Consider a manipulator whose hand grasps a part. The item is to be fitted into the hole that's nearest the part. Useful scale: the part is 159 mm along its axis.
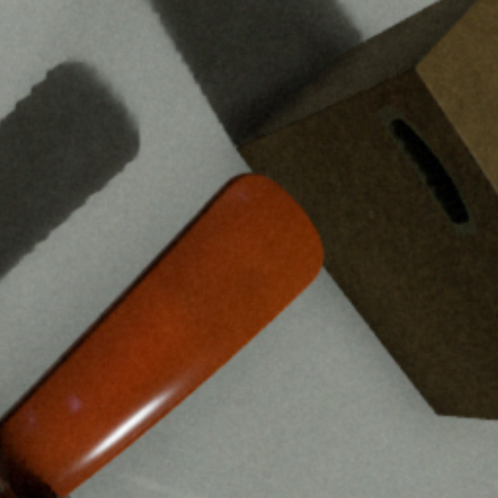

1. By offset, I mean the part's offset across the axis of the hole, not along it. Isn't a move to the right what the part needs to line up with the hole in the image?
Yes
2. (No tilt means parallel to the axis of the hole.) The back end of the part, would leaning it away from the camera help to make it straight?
No
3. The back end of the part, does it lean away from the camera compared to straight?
Yes
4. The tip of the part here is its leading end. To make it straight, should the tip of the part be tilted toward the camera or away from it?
The tip should be tilted 8° away from the camera.
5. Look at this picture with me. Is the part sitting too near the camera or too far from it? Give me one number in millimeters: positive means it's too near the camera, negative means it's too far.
-7 mm
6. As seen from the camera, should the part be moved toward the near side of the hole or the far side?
near
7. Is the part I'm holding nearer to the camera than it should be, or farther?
It's farther than it should be.
